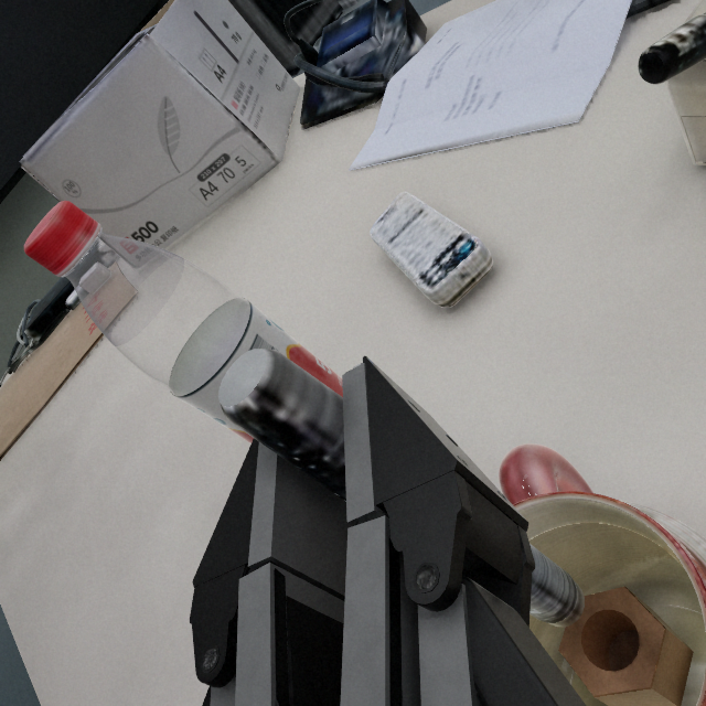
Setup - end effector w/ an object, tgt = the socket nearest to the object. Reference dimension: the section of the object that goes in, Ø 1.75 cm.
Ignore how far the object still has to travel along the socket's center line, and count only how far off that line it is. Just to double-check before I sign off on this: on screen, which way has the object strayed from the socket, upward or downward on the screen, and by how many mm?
Upward, 6.0 mm

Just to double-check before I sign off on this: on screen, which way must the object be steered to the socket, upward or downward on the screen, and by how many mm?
Downward, 6.0 mm

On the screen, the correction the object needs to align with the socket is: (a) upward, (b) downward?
(b) downward

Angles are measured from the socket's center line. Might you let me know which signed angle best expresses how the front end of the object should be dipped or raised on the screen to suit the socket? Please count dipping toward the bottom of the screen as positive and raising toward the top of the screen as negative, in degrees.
+2°

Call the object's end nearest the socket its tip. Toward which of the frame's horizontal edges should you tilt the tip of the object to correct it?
Toward the bottom edge

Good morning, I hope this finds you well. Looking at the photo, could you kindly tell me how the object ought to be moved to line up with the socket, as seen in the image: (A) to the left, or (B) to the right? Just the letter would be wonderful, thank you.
B

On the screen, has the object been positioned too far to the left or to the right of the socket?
It has been positioned too far to the left.

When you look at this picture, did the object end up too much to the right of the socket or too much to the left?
left
